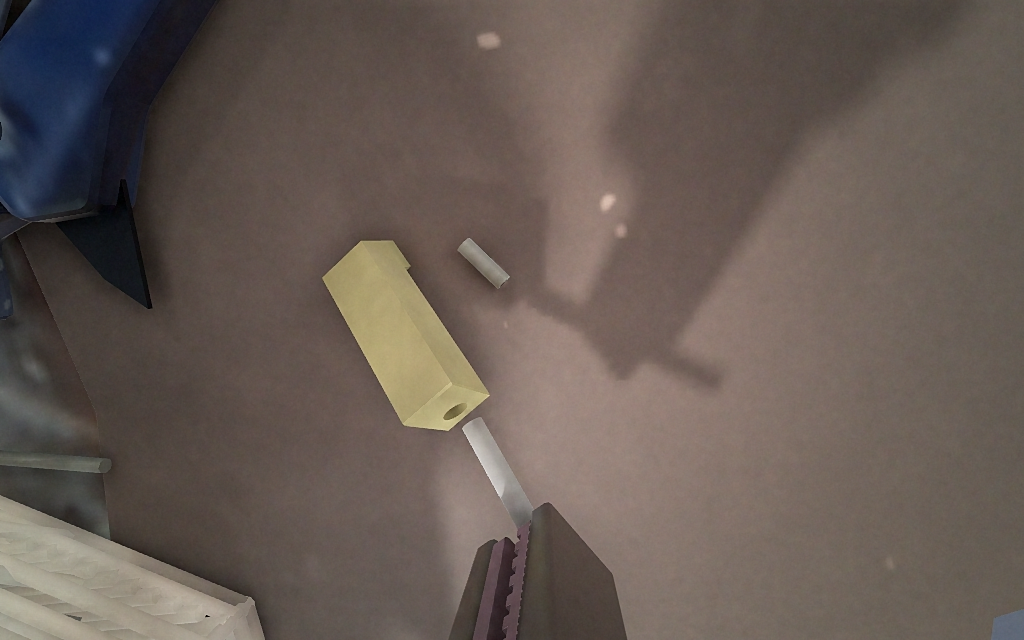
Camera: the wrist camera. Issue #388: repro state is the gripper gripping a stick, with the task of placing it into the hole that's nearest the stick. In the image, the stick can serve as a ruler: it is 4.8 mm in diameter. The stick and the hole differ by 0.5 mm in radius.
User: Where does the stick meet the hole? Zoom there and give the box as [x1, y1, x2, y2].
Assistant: [400, 360, 560, 520]
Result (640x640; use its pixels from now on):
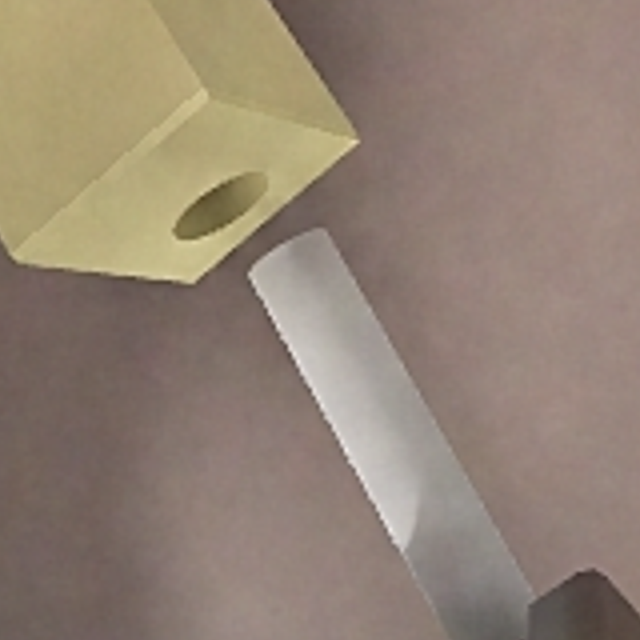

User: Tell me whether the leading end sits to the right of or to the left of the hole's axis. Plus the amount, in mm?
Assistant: 1.6 mm right

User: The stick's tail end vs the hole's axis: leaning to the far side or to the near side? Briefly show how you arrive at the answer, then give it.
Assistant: If it were straight, the stick would be seen about 71° from end-on
It's seen about 77° from end-on
Its tail end leans 77 - 71 = 6° to the far side, so its leading end points to the near side
Answer: Far side

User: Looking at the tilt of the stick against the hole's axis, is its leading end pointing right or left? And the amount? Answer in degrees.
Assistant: 3° right

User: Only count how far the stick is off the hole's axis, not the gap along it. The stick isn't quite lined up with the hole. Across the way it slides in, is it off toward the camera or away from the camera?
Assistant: away

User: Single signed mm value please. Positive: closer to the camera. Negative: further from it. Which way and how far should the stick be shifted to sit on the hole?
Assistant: 4.6

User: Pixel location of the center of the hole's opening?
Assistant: (222, 206)

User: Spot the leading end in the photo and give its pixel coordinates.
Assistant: (287, 253)

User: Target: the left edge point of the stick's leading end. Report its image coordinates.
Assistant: (248, 276)

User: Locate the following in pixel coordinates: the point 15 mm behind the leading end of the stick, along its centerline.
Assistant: (427, 502)

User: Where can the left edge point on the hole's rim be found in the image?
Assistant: (174, 237)

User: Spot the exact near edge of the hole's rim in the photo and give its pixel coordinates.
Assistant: (210, 189)

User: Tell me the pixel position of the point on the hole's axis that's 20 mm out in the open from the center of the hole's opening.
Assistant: (427, 537)

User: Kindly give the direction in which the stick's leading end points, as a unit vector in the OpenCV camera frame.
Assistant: [-0.51, -0.78, 0.36]

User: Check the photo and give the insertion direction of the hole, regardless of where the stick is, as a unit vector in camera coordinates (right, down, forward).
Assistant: [-0.55, -0.71, 0.44]

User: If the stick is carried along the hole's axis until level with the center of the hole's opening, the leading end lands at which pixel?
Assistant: (264, 215)

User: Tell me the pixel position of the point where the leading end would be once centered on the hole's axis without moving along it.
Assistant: (246, 245)
